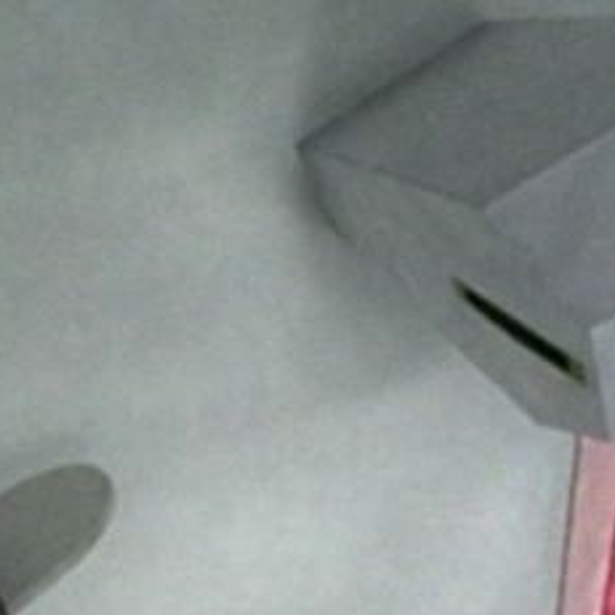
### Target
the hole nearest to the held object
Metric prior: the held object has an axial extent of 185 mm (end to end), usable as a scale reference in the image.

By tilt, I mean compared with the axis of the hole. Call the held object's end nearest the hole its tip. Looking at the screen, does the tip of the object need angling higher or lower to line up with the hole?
Lower
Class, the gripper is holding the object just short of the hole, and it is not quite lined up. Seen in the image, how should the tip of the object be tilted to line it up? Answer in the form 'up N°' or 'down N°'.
down 8°
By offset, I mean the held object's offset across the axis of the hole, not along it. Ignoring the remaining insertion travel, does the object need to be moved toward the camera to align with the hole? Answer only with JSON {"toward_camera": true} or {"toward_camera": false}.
{"toward_camera": false}
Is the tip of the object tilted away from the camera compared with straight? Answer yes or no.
yes
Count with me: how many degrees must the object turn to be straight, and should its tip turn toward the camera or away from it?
20 degrees, toward the camera.
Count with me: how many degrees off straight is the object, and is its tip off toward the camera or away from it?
20 degrees, away from the camera.
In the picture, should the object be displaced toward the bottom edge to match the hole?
Yes
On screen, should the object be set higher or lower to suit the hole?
lower
